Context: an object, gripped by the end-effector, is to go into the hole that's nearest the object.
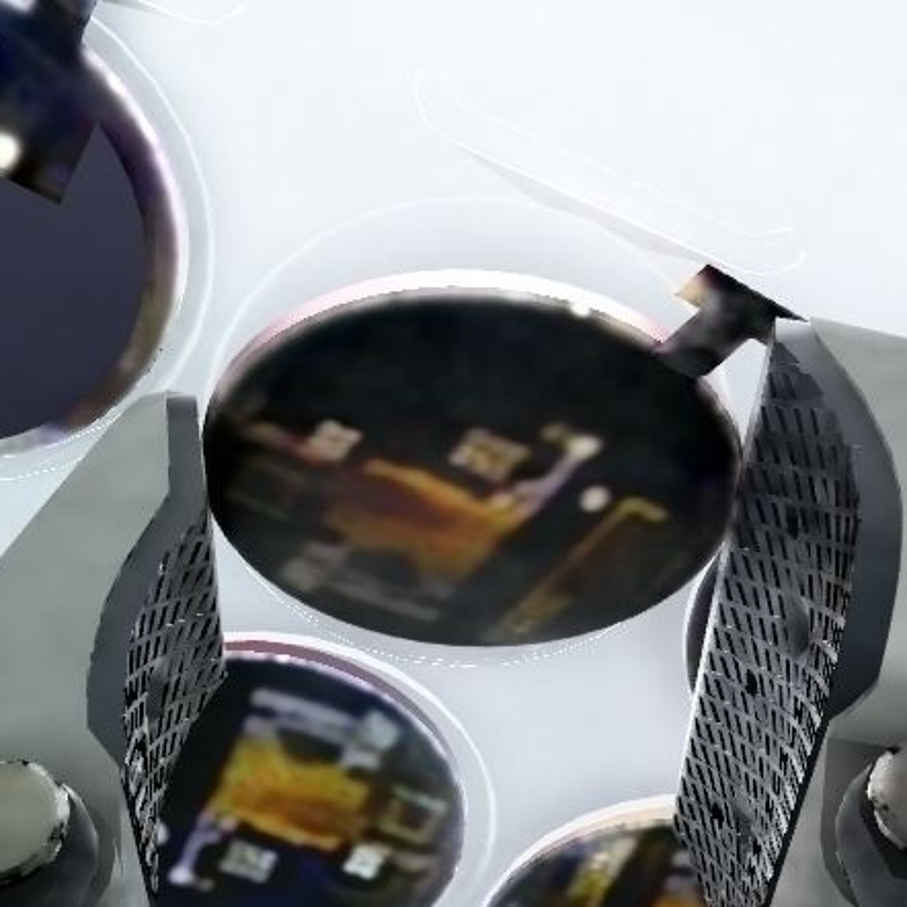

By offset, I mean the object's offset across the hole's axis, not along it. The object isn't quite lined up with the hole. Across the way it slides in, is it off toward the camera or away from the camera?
toward
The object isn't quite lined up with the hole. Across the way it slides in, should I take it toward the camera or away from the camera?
away
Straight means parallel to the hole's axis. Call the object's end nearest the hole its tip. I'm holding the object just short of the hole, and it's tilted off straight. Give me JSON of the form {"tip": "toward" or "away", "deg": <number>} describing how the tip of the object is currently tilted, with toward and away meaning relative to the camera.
{"tip": "toward", "deg": 18}
